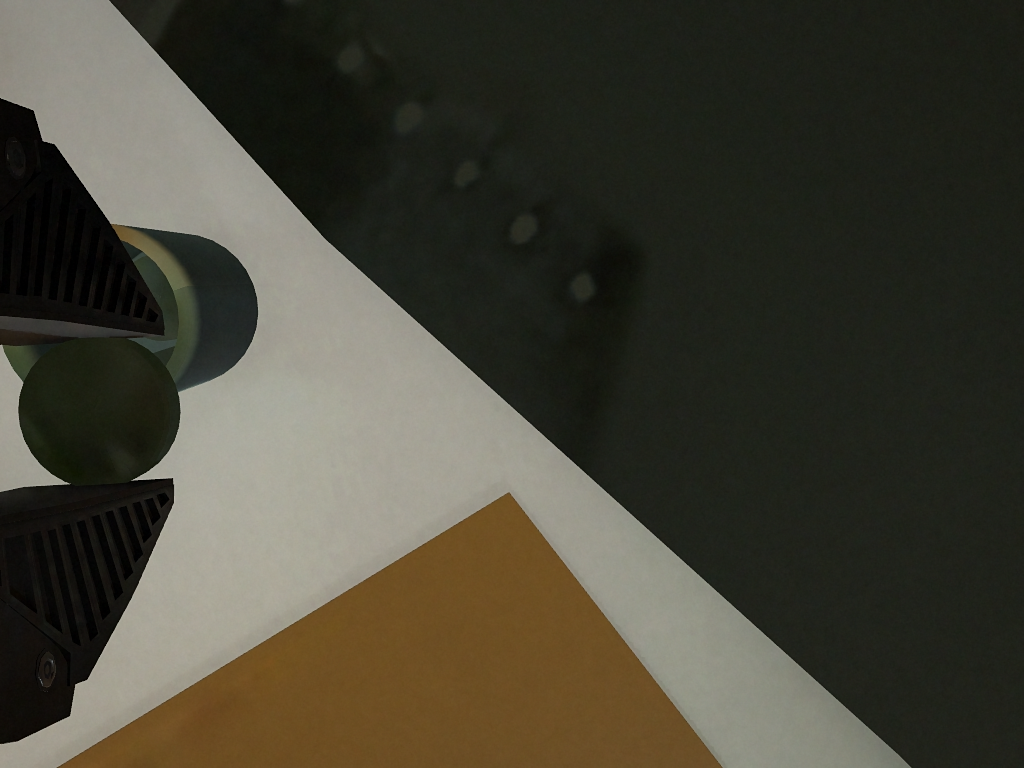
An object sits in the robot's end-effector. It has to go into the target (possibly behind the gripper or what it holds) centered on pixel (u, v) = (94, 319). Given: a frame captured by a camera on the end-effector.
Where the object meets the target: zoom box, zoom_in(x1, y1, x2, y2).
zoom_in(0, 120, 560, 680)
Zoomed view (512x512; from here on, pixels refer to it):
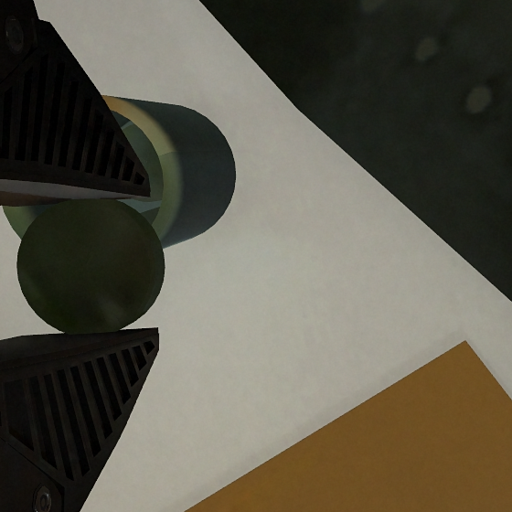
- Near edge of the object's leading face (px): (163, 249)
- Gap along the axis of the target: 26 mm
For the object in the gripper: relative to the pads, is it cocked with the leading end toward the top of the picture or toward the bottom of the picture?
Up
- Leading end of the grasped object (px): (98, 264)
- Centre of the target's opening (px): (86, 182)
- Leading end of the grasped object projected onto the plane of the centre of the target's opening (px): (137, 250)
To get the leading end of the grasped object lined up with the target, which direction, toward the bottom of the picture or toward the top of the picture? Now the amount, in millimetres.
Up, 17 mm
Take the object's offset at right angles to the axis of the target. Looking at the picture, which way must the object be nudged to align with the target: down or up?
Up
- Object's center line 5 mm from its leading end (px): (88, 267)
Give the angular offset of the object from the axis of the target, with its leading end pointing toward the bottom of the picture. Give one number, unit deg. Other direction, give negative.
-1
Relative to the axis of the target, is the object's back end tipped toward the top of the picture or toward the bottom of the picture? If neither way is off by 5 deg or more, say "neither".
neither
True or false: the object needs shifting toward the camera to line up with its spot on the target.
False
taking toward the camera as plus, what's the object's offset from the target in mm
+7 mm
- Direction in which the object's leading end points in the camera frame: [0.02, -0.11, 0.99]
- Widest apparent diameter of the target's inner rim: 157 px
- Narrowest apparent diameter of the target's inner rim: 151 px
